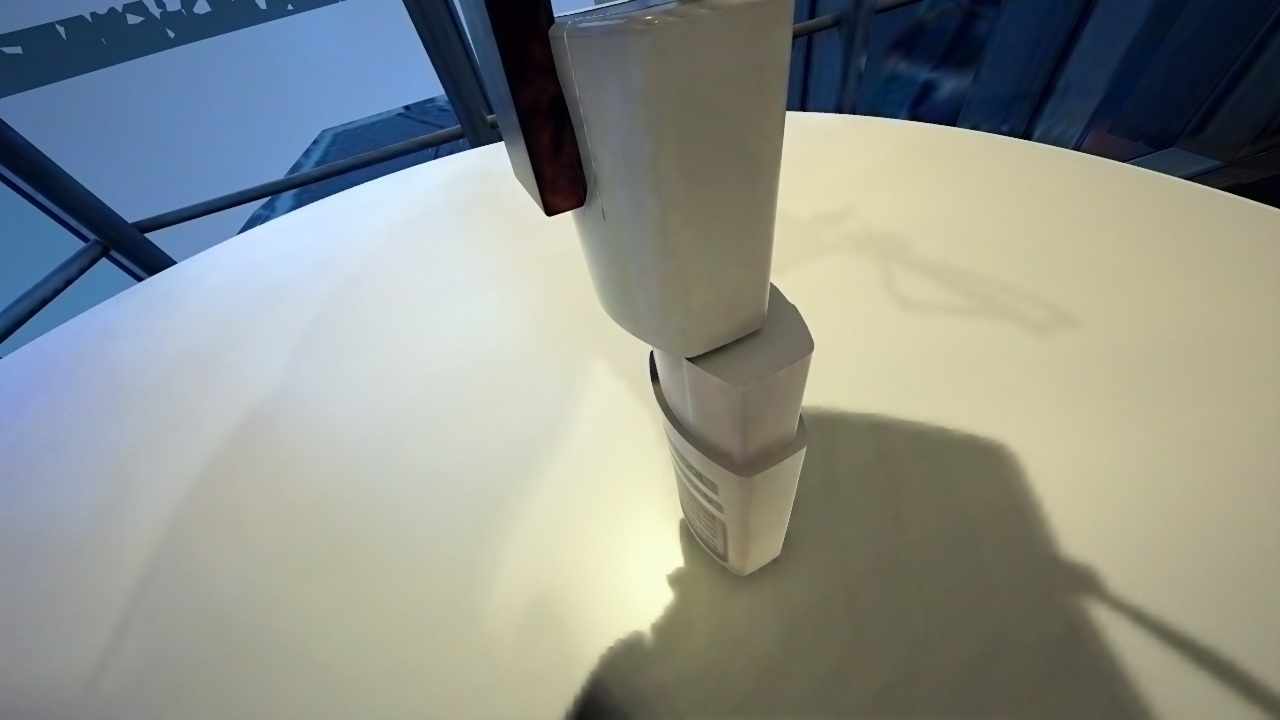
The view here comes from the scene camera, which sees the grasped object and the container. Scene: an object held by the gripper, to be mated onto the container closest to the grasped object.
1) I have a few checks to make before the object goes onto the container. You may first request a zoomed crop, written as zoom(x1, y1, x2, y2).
zoom(400, 0, 940, 540)
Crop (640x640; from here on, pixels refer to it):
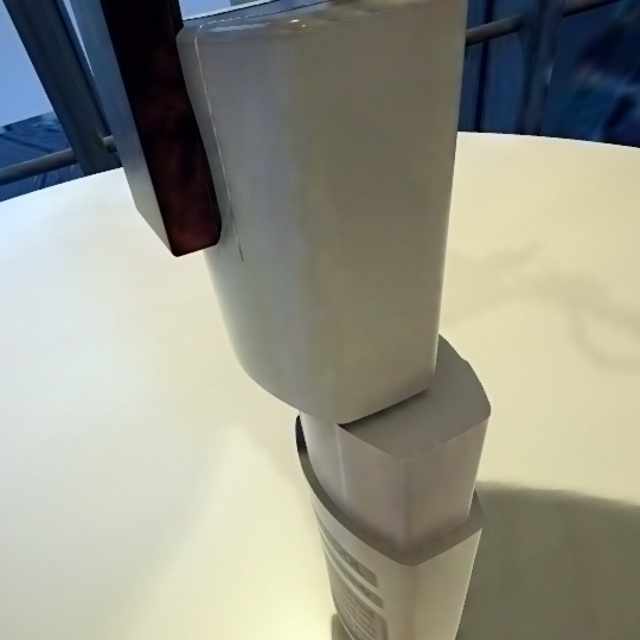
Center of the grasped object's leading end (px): [317, 335]
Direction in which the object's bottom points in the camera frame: [0.15, 0.72, 0.68]
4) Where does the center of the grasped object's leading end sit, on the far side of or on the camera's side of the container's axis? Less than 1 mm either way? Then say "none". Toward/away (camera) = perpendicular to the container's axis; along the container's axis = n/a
Far side
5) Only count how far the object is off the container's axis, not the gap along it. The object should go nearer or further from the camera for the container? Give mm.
Nearer, 6.7 mm.
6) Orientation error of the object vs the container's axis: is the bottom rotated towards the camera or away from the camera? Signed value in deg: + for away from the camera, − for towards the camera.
-4
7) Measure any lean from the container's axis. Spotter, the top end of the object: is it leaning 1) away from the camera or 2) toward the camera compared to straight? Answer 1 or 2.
1
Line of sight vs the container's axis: 50°
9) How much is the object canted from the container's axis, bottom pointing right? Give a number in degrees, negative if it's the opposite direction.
-1
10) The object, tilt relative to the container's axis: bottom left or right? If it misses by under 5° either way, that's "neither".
neither
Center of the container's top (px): [373, 361]
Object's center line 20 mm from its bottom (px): [303, 220]
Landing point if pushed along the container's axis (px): [318, 343]
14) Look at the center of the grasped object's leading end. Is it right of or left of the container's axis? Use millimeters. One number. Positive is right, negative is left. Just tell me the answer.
-9.0
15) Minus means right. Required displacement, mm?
-9.0 mm
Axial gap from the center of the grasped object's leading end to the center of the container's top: 1.9 mm
